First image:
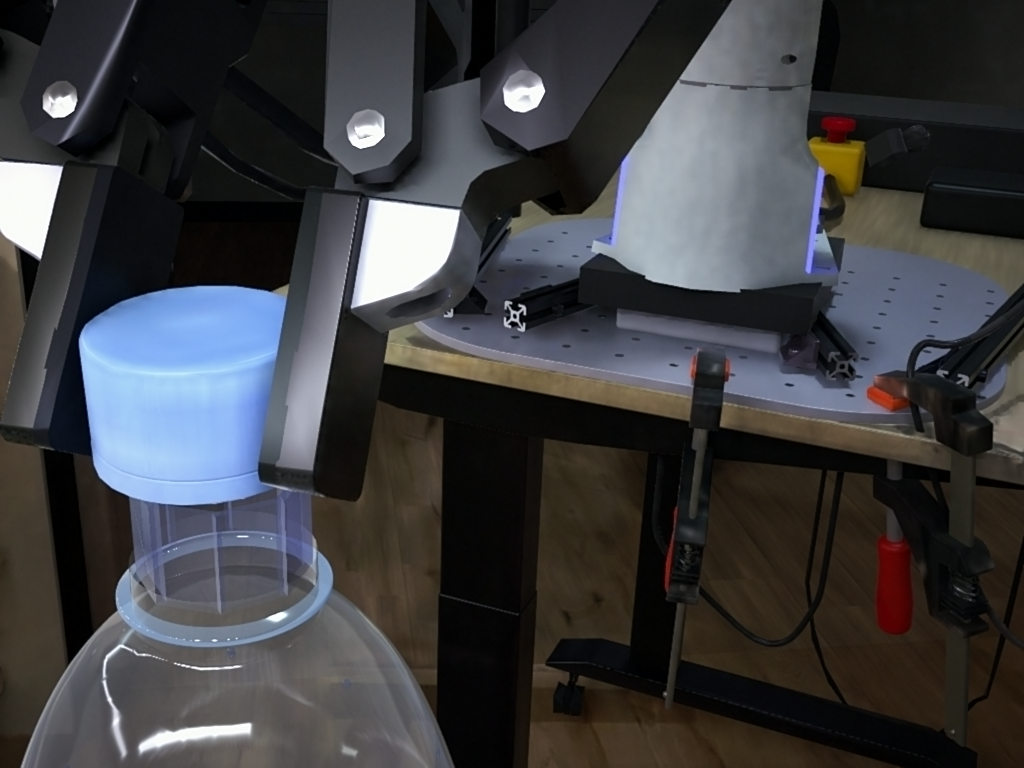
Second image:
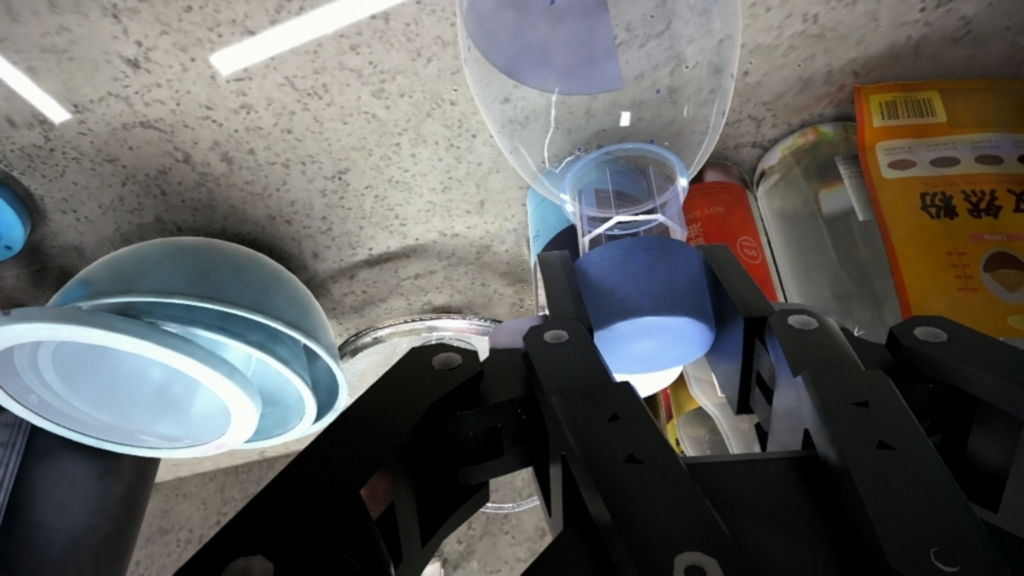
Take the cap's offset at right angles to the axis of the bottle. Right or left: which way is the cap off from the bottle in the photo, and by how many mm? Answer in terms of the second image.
Left, 0.6 mm

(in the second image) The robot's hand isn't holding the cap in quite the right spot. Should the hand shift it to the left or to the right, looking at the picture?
It should shift it to the right.

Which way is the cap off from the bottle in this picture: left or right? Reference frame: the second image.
left

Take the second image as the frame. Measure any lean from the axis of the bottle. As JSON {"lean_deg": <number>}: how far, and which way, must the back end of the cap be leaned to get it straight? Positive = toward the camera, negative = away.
{"lean_deg": 4.8}

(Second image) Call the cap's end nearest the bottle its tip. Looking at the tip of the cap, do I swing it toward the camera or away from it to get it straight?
Away

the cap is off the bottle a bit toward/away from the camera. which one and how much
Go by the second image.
away, 2.1 mm

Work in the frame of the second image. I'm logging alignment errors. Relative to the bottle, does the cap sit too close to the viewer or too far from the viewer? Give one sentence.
It sits too far from the viewer.

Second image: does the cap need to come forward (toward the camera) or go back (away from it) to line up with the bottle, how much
forward, 2.1 mm
